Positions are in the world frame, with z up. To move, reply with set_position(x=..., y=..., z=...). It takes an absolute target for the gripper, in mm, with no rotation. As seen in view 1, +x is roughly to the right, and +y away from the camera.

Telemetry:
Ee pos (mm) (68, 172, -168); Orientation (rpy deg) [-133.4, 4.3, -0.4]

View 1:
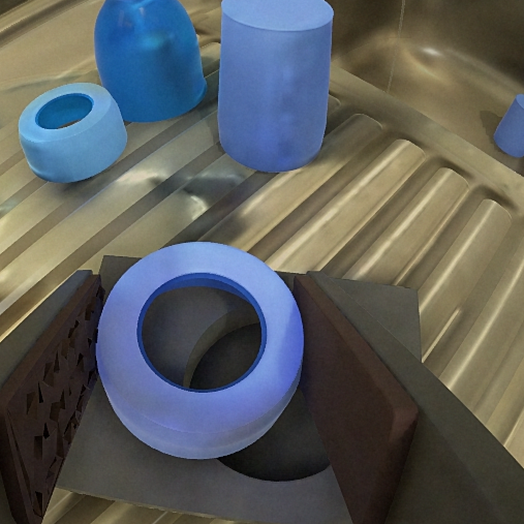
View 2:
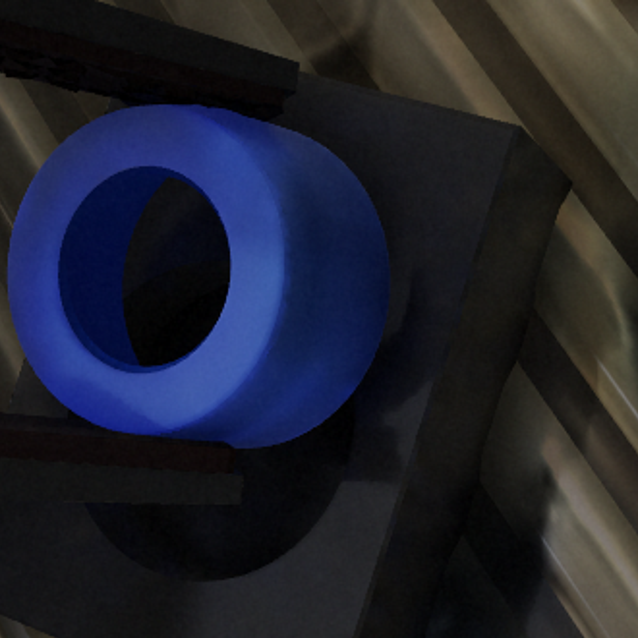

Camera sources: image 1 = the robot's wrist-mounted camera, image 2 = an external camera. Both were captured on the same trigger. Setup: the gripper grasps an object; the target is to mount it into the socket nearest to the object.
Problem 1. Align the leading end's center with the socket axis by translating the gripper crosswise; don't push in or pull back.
set_position(x=87, y=167, z=-168)

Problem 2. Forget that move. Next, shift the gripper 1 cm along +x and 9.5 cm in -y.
set_position(x=78, y=77, z=-168)
